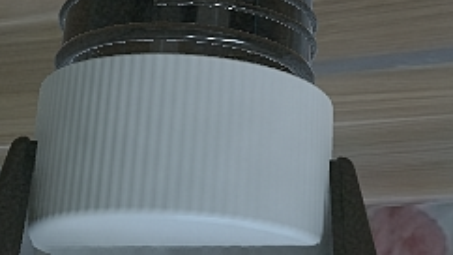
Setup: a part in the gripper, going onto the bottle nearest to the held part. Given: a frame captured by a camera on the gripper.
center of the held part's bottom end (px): (186,102)
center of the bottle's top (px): (183,83)
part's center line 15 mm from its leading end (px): (178,221)
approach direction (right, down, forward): [0.06, -0.89, 0.45]
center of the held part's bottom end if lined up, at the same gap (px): (182,97)
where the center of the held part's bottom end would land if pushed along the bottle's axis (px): (187,89)

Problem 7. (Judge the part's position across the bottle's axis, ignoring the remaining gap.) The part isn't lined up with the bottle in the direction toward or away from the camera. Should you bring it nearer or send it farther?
Nearer

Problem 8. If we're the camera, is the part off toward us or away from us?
away from us

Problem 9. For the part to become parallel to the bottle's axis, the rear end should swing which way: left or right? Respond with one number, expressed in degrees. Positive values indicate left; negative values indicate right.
0

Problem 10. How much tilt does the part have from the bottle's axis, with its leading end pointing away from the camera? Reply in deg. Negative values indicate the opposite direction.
0
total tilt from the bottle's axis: 1°
